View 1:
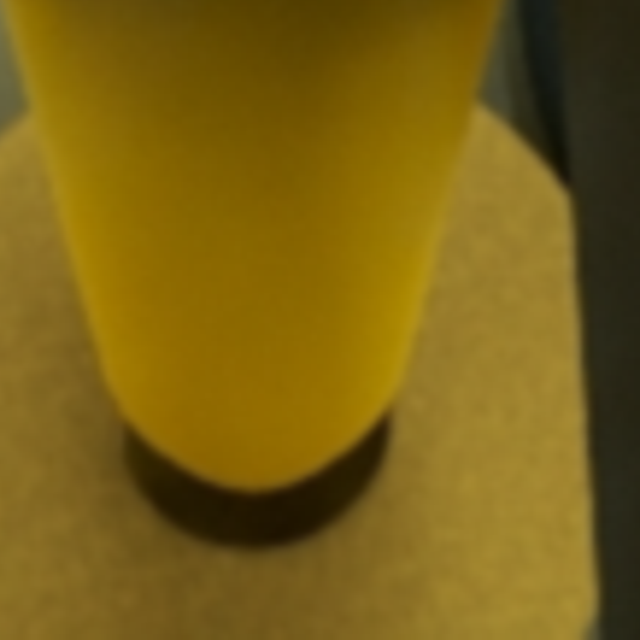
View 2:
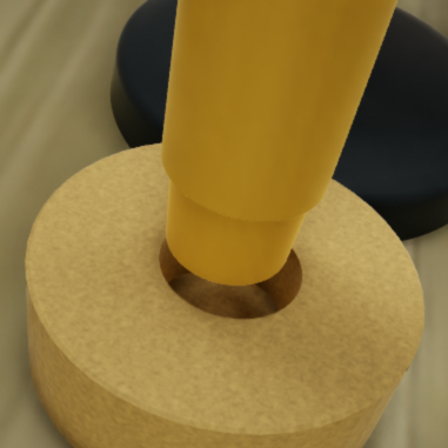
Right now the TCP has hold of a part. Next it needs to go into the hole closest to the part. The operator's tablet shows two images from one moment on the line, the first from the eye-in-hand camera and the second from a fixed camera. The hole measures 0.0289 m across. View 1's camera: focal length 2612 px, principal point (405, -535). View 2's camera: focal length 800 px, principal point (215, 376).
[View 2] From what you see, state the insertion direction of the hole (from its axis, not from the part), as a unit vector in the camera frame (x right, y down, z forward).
[-0.16, 0.60, 0.78]

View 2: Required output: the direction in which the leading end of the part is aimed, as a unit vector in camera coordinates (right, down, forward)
[-0.16, 0.61, 0.78]

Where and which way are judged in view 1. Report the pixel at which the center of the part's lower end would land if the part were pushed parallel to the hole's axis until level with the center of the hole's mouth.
(255, 376)

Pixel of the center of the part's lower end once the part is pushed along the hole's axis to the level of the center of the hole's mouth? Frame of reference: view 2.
(223, 257)

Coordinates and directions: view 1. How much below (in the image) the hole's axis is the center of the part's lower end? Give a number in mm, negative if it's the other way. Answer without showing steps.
-2.4

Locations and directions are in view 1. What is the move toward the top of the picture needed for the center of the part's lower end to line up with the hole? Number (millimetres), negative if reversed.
-2.4

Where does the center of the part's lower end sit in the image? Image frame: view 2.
(227, 242)

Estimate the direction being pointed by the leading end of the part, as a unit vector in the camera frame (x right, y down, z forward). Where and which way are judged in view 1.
[-0.05, 0.54, 0.84]

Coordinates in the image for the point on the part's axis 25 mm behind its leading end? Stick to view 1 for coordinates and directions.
(255, 300)

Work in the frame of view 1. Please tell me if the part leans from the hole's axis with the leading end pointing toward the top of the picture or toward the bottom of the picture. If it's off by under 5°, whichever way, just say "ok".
ok

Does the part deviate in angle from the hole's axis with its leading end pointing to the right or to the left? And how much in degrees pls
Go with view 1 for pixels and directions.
0°

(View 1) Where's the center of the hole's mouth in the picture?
(254, 400)

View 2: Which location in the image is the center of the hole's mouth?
(231, 264)

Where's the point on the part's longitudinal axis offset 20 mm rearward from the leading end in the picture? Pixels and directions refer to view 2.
(247, 158)

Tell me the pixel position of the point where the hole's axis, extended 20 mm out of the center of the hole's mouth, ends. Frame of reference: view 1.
(252, 350)

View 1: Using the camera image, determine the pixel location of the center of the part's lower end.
(255, 366)
